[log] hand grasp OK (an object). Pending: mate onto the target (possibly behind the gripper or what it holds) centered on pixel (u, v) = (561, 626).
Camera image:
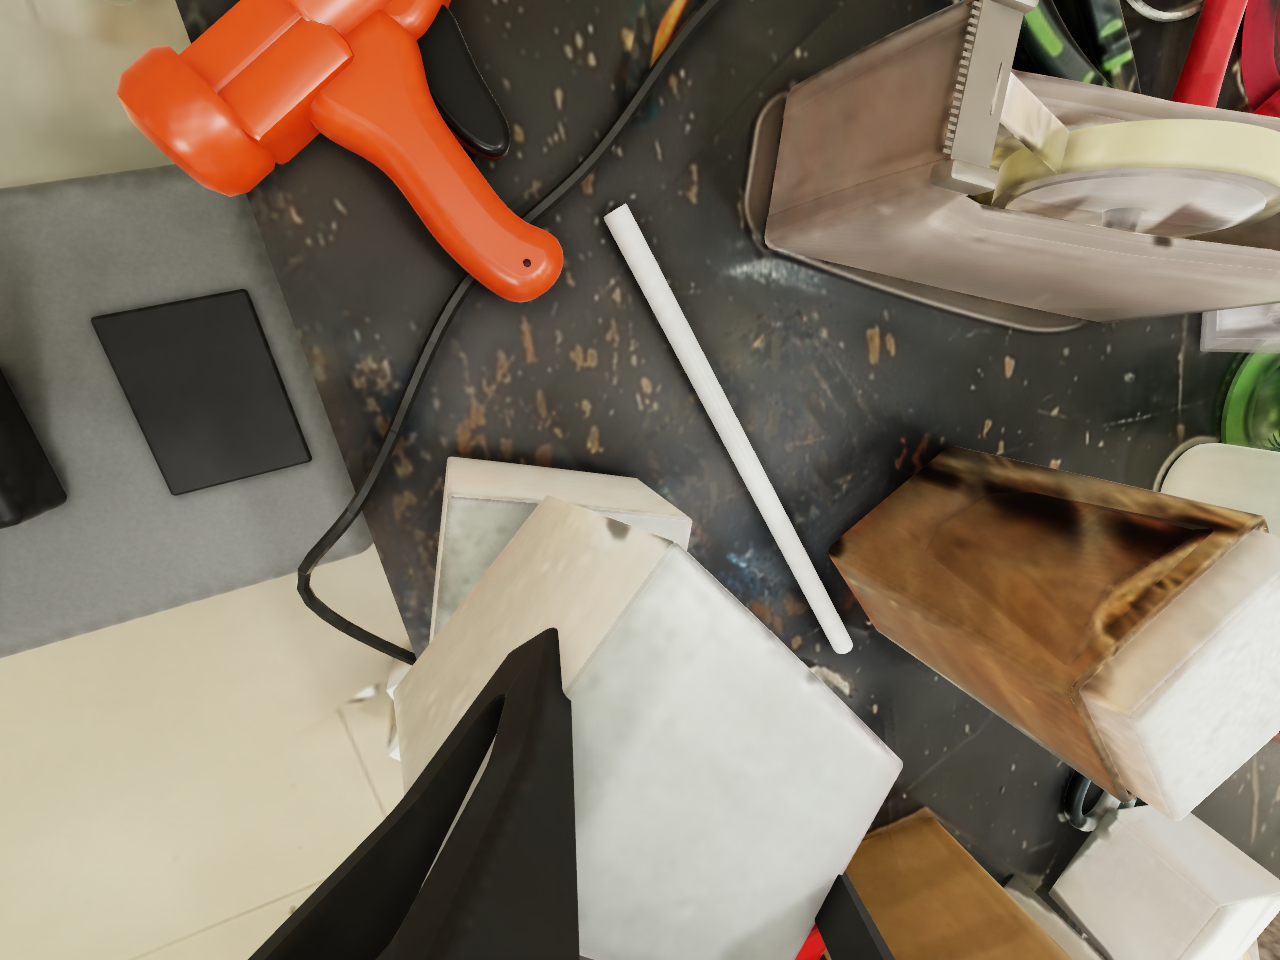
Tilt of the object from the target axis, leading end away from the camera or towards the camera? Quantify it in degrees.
Away, 5 deg
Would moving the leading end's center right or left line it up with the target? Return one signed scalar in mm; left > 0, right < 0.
0.4
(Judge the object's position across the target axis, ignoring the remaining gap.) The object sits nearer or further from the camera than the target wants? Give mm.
Further, 3.5 mm.
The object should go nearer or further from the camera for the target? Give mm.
Nearer, 3.5 mm.
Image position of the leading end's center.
(575, 659)
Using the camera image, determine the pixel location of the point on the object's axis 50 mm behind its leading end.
(643, 733)
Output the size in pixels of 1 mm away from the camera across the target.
2.7
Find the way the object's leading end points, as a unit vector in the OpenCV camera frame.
[-0.42, -0.08, 0.90]
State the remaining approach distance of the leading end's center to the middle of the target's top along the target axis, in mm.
16.2 mm
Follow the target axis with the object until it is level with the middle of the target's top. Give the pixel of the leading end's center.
(566, 634)
